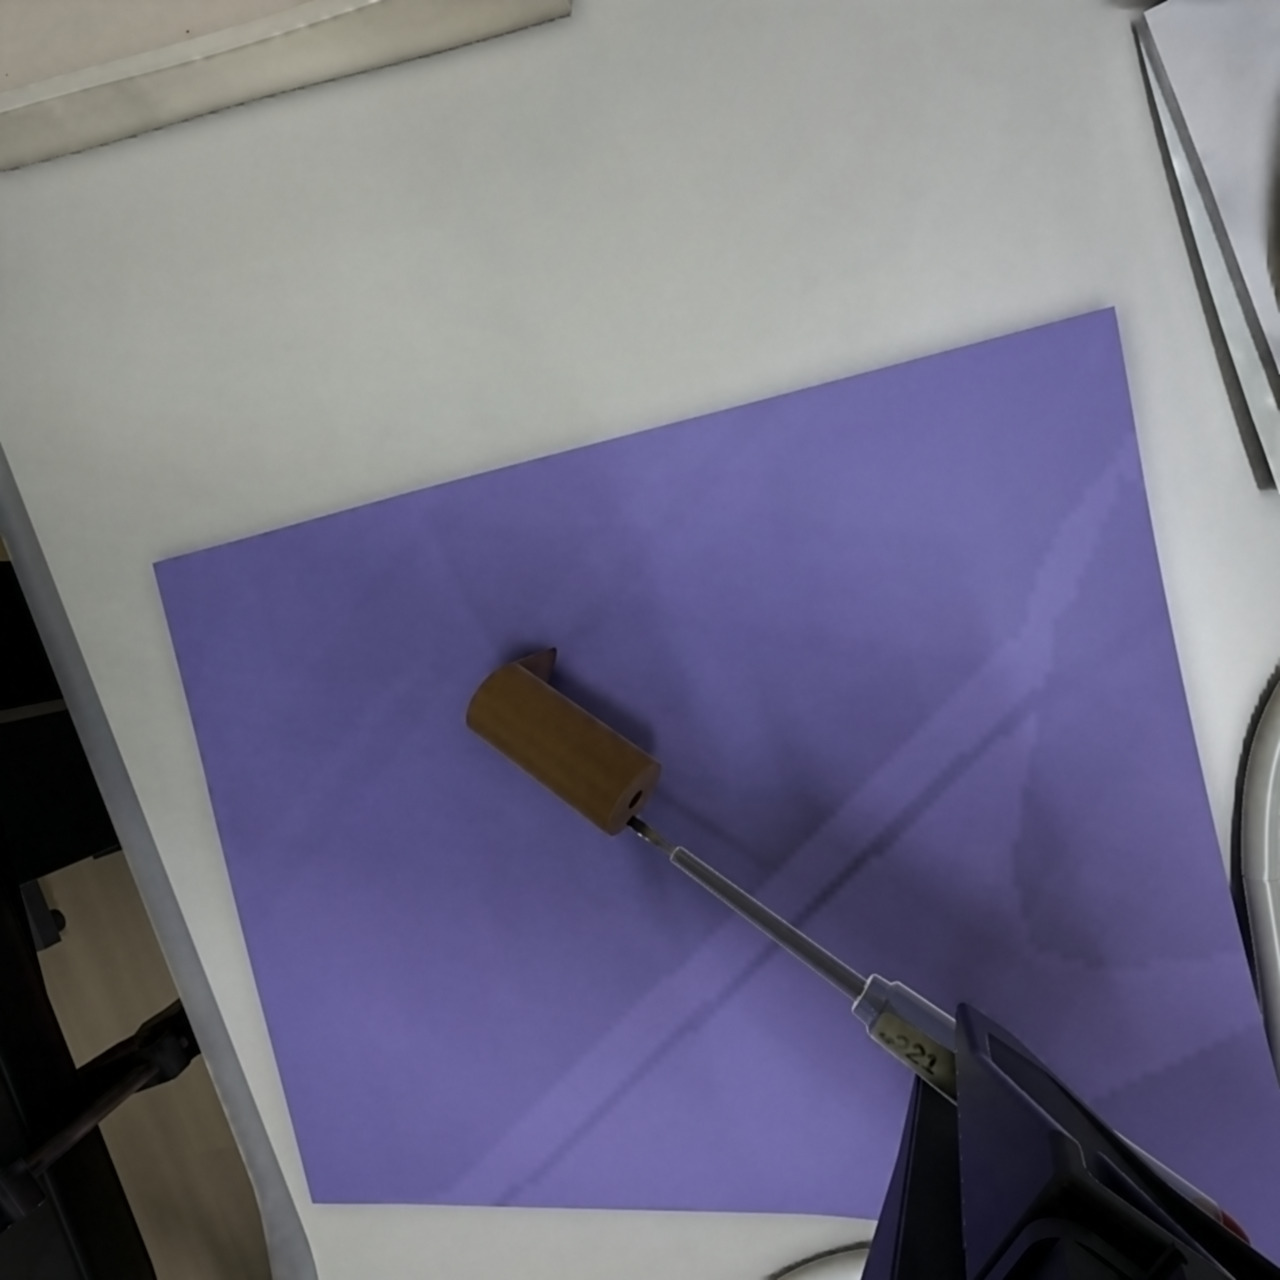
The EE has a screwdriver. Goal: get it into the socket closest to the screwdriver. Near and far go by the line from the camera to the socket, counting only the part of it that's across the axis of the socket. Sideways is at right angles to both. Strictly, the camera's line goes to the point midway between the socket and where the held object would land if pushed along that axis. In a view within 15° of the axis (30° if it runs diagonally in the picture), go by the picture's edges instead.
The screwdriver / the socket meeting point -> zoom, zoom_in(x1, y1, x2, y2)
zoom_in(600, 740, 750, 890)
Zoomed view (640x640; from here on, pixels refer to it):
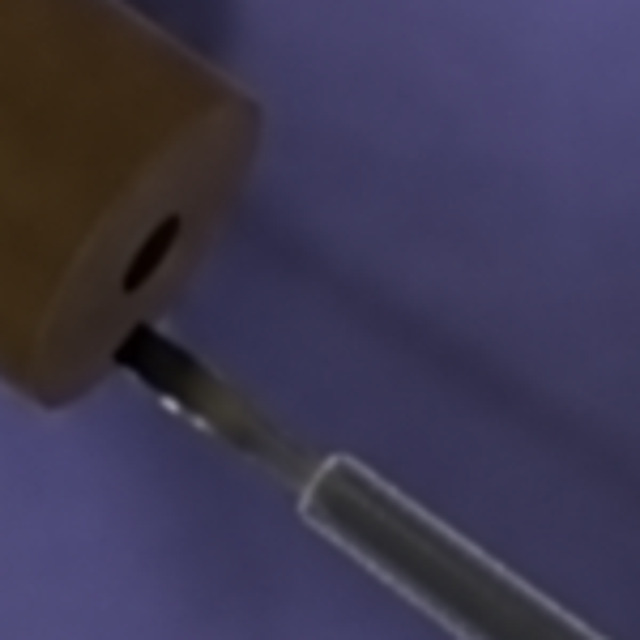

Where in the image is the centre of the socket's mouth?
(151, 253)

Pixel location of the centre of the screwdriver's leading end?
(126, 339)

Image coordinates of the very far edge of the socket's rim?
(161, 261)

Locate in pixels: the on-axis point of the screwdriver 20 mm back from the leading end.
(398, 541)

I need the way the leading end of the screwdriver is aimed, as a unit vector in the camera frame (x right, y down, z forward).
[-0.79, -0.49, 0.37]

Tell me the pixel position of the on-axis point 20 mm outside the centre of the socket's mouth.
(421, 450)

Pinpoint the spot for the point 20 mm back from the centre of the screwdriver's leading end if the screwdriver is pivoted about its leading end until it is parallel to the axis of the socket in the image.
(398, 541)

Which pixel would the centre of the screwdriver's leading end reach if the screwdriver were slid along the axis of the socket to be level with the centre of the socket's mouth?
(102, 321)

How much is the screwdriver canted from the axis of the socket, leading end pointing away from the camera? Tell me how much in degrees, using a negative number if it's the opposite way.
0

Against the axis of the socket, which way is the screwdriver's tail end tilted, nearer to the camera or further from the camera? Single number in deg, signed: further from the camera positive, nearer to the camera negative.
0

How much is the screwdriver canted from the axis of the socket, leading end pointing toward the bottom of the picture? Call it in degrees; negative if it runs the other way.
0

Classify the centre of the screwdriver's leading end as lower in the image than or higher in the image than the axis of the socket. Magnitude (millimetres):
lower, 5 mm

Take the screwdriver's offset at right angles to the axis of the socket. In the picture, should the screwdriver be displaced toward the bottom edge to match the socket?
No

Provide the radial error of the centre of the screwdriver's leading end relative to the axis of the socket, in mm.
5 mm
